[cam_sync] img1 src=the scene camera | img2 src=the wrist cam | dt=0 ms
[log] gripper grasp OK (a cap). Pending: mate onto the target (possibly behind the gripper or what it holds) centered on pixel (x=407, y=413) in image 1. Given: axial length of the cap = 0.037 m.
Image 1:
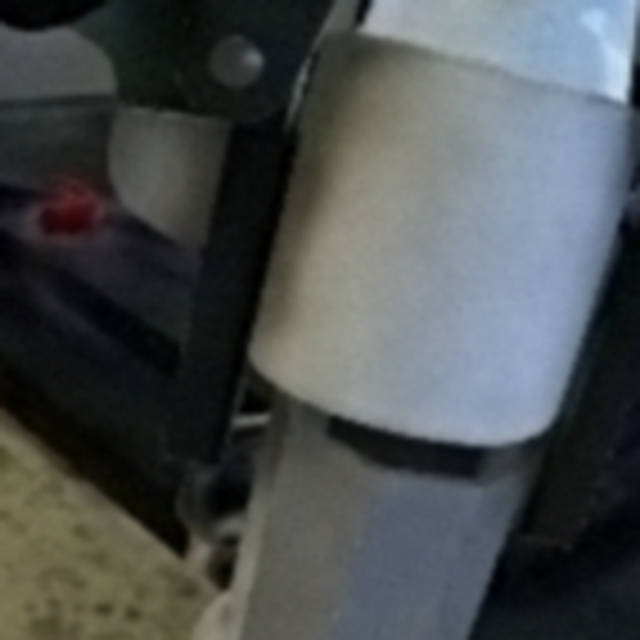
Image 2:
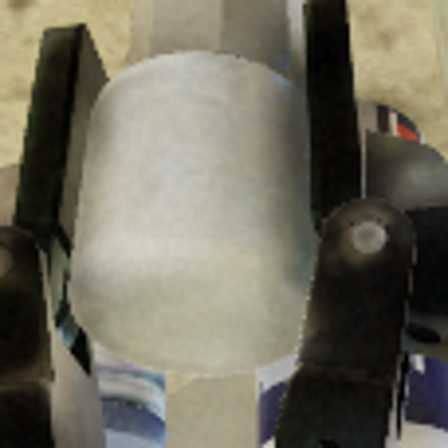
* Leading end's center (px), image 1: (396, 384)
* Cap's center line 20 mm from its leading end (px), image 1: (443, 212)
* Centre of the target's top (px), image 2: (217, 112)
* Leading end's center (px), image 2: (204, 125)
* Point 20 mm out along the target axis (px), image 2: (216, 218)
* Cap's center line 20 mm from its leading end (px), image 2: (196, 225)
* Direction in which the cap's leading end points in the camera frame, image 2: [0.01, -0.65, 0.76]
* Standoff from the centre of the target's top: 3 mm
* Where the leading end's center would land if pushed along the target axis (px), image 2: (204, 111)
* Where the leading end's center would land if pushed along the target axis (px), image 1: (389, 406)
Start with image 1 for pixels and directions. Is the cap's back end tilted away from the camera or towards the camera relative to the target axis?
Away
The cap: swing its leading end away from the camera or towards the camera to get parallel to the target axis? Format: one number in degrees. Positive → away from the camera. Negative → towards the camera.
7
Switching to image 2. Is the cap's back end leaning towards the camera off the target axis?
Yes
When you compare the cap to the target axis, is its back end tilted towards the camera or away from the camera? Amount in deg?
7° towards
